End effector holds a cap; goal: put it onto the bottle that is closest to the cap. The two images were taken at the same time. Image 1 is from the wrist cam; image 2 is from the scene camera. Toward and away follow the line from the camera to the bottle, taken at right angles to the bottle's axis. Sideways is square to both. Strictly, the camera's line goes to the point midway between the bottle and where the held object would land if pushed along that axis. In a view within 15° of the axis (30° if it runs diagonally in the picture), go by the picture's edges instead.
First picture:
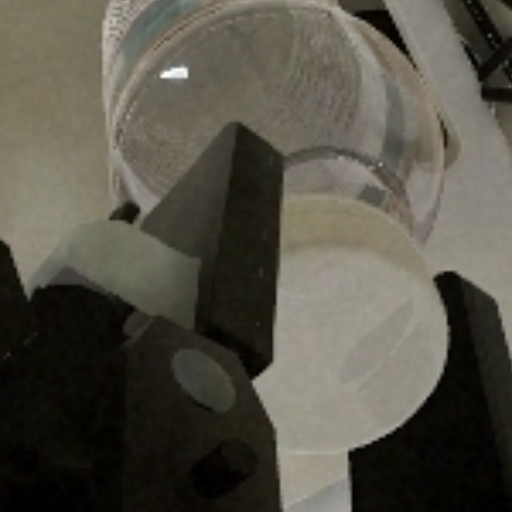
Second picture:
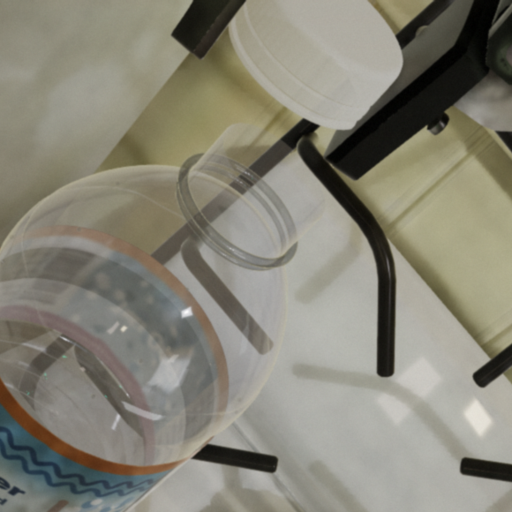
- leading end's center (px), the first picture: (309, 304)
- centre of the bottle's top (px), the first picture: (322, 238)
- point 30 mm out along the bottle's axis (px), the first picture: (380, 327)
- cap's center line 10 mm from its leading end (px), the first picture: (320, 346)
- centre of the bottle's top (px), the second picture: (243, 206)
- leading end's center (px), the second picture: (300, 67)
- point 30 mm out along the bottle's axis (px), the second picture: (341, 103)
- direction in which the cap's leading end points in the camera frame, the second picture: [-0.61, 0.56, 0.56]
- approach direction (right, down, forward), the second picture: [-0.67, 0.58, 0.47]
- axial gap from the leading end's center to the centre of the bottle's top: 30.8 mm
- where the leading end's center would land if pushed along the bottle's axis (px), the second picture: (200, 179)
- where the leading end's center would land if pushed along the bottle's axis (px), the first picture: (263, 214)

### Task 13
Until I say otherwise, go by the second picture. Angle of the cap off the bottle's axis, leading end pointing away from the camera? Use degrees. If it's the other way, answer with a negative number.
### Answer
6

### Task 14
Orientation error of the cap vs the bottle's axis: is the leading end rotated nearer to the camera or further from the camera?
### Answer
further

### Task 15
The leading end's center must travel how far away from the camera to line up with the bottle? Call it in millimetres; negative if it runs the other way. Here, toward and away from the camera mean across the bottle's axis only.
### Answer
3.4

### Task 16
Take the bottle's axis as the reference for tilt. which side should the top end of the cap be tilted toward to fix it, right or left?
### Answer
right

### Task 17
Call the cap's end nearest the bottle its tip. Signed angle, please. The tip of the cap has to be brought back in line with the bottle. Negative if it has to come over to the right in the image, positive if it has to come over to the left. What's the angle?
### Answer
3°

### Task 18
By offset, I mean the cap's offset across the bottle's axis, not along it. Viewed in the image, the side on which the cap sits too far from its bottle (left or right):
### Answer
Left

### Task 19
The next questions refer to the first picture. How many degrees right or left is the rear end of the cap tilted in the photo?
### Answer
6° left.
